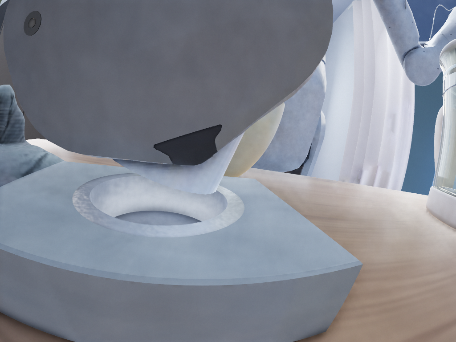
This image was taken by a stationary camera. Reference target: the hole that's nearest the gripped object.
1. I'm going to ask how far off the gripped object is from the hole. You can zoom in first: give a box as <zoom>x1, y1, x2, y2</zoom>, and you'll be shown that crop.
<zoom>0, 30, 280, 310</zoom>
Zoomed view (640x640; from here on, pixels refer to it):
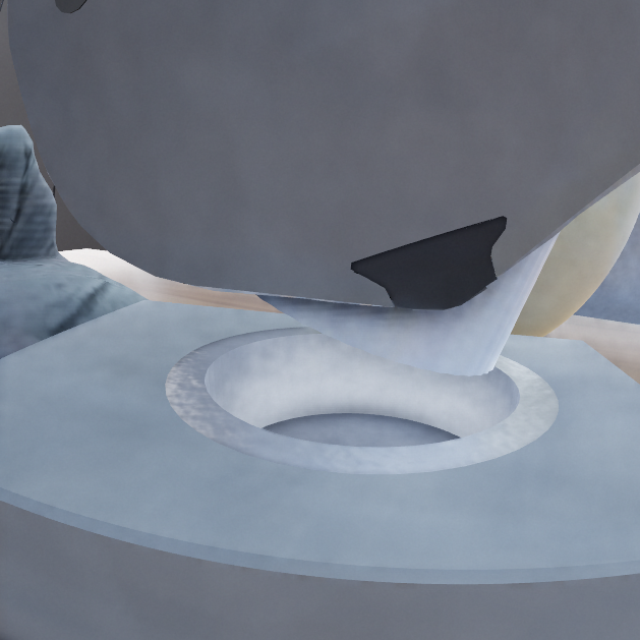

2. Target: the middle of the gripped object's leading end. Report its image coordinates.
x=360, y=302

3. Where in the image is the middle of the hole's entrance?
x=362, y=373

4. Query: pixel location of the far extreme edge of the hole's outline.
x=364, y=334

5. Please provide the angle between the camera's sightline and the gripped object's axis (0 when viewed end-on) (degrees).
77.8

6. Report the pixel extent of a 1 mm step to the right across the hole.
7.7

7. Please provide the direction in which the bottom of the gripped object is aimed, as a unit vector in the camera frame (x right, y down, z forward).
[-0.44, 0.89, 0.11]

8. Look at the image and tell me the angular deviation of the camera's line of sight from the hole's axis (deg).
71.1

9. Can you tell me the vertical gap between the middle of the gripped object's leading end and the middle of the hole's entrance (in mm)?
9.3

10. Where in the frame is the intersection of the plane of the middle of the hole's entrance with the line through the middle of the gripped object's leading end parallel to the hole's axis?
x=356, y=373

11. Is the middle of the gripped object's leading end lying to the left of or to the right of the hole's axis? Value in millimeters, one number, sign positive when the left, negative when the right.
0.8

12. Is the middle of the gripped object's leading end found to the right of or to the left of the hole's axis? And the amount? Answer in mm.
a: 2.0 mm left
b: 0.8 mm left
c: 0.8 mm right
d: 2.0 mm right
b

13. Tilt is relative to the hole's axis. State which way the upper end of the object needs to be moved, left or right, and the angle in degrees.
Left, 18.4 degrees
